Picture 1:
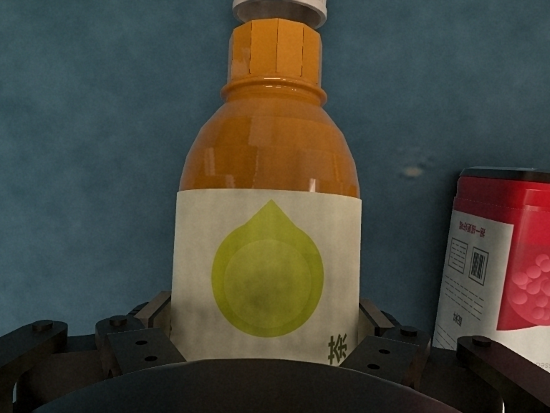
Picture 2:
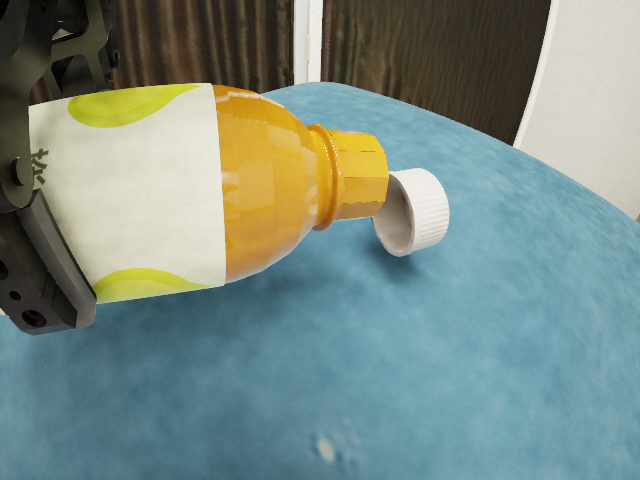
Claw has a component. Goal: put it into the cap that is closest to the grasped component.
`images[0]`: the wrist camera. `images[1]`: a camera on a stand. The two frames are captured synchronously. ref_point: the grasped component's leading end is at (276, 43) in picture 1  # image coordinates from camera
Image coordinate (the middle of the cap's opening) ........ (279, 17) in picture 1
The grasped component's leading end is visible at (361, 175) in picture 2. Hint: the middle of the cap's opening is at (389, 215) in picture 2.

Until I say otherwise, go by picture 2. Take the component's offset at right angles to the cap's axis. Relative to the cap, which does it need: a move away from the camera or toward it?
away
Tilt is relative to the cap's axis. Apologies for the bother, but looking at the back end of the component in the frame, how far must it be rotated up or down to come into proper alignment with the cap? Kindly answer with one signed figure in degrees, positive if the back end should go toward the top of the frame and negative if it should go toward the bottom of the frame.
-6°
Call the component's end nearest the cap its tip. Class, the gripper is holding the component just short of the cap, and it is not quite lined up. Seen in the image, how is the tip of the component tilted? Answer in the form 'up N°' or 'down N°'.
down 6°
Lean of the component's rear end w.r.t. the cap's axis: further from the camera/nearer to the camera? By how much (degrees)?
8 deg nearer
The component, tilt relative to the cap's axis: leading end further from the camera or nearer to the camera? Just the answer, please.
further
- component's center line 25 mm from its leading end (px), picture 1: (273, 107)
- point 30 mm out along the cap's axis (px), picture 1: (274, 87)
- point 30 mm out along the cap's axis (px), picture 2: (331, 228)
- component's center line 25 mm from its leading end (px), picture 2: (304, 177)
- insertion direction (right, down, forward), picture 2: [0.93, -0.23, 0.28]
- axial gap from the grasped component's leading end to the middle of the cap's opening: 0.0179 m
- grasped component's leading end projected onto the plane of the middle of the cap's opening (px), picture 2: (398, 169)
